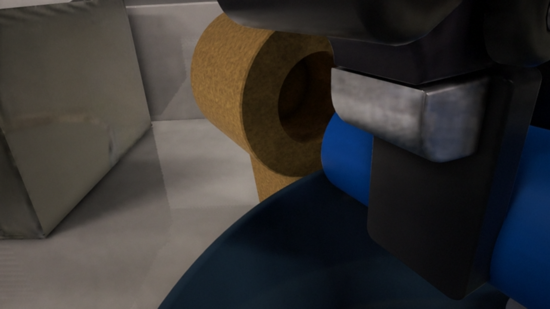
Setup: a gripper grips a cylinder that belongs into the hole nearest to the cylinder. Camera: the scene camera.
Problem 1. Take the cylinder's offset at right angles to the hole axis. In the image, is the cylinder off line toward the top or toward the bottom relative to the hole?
Toward the bottom
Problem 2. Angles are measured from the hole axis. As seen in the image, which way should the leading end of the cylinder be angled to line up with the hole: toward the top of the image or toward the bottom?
top
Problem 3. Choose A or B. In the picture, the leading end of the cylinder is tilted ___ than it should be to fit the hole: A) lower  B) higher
A
